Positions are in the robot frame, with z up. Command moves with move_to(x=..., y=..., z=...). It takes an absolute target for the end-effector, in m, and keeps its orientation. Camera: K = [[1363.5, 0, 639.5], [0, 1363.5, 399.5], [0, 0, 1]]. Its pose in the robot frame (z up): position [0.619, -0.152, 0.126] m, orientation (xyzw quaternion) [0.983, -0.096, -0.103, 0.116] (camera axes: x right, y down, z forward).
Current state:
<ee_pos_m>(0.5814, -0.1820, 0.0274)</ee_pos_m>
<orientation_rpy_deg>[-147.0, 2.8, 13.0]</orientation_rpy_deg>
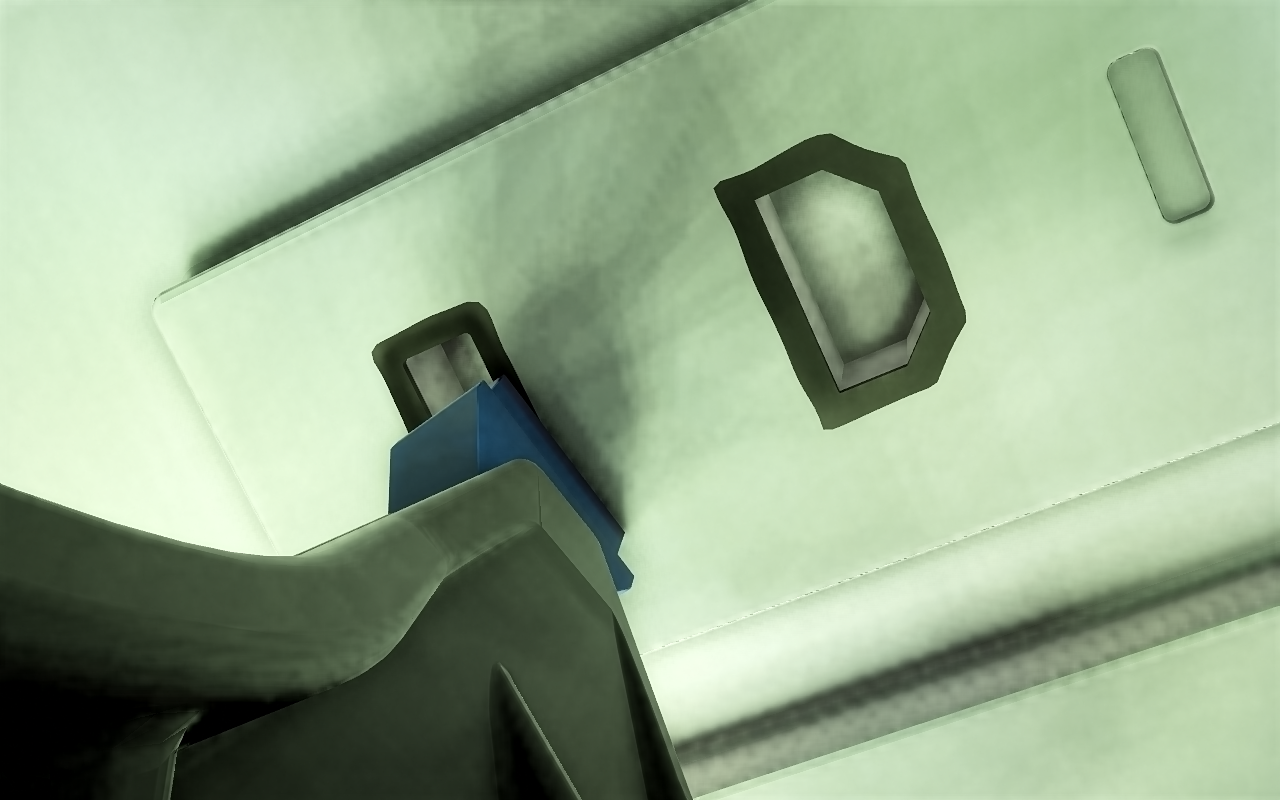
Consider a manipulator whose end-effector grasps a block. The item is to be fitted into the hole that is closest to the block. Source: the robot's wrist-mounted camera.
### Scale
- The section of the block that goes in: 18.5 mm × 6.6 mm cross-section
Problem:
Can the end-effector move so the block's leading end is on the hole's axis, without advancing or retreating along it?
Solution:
move_to(x=0.5765, y=-0.1782, z=0.0274)
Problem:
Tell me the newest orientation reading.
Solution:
[-147.0, 2.8, 13.0]
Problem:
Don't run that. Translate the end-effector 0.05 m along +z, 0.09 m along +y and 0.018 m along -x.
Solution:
move_to(x=0.5634, y=-0.0920, z=0.0774)
